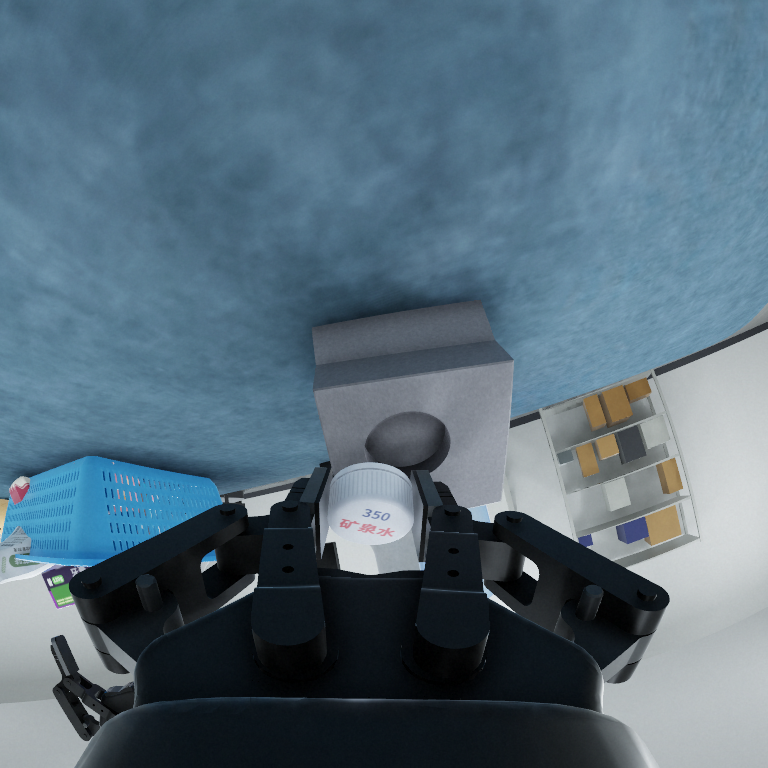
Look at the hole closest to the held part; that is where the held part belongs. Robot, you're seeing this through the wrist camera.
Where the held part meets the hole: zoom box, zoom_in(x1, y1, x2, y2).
zoom_in(200, 300, 470, 570)
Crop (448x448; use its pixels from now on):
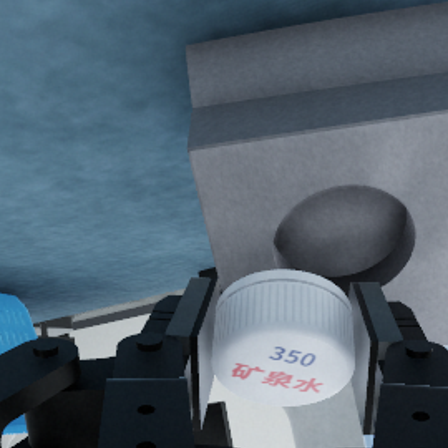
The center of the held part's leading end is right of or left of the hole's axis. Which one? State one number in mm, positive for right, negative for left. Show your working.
Leading end at (284, 315), hole at (345, 246)
Gap along the axis ≈ 20.4 mm
Pushed straight in, it lands at (278, 262)
Its miss has a component of 68.9 px left
Scale that way ≈ 3.75 px/mm
Offset = 68.9 / 3.75 = 18.4 mm
=> -18.4
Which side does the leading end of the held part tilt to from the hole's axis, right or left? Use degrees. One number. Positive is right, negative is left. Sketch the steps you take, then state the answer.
Leading end at (284, 315)
10 mm back along its center line: (283, 348)
If it were straight, that would be at (287, 344)
The difference has a component of 4.5 px left
At about 4.33 px/mm, that's 4.5 / 4.33 = 1.0 mm
Its rear end leans asin(1.0 / 10) = 6° that way, so its leading end points right
=> 6
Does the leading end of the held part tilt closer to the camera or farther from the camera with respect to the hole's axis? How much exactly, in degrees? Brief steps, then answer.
If it were straight, the held part would be seen about 44° from end-on
It's seen about 50° from end-on
Its rear end leans 50 - 44 = 6° farther from the camera, so its leading end points closer to the camera
=> 6° closer
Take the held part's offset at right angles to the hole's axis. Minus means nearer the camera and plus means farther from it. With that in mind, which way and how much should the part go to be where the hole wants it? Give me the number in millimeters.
-1.7 mm
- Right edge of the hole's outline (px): (415, 232)
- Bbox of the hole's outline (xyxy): [273, 184, 415, 299]
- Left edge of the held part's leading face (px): (217, 320)
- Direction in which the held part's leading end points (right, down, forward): [-0.01, -0.56, 0.83]
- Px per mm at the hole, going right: 3.7
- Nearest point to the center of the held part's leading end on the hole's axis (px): (358, 297)
